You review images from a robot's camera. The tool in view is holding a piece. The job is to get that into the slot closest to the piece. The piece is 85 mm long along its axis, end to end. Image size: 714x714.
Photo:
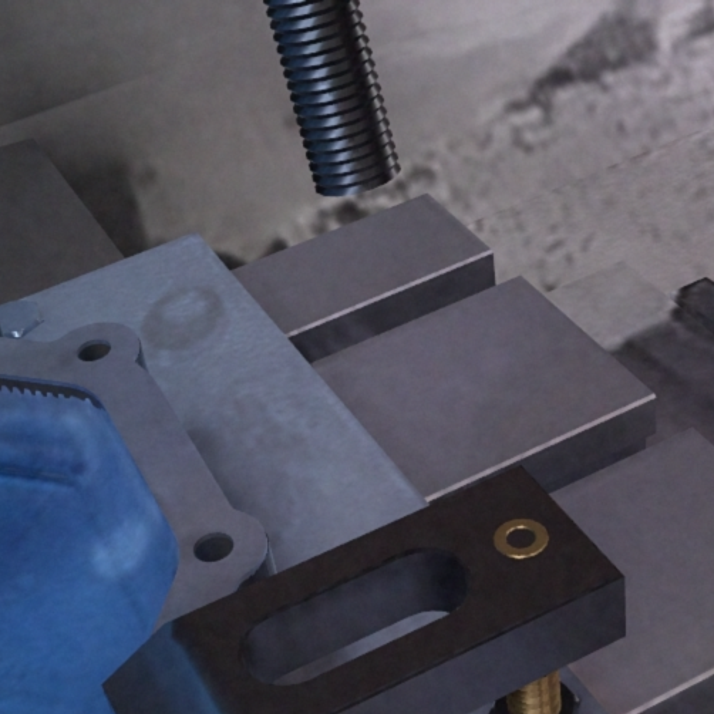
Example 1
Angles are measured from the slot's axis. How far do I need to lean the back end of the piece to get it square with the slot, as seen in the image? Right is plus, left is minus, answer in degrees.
5.3°

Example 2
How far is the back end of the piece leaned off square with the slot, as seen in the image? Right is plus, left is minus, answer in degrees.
-5.3°

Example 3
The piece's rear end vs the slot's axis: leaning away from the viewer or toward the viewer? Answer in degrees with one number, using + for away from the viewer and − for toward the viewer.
+12.2

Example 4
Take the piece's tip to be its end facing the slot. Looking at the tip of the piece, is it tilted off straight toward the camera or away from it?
Toward

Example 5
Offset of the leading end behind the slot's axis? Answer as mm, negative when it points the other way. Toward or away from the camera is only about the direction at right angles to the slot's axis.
+14

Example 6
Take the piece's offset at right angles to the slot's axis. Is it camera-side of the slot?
No.

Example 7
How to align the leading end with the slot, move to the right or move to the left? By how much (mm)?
left, 13 mm

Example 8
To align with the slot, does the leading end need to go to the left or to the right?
left
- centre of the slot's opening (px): [358, 613]
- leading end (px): [357, 178]
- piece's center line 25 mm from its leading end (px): [319, 32]
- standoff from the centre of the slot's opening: 90 mm
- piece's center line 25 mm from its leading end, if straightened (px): [336, 40]
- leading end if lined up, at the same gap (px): [284, 237]
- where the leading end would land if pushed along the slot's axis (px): [415, 552]
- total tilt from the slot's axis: 13.3°
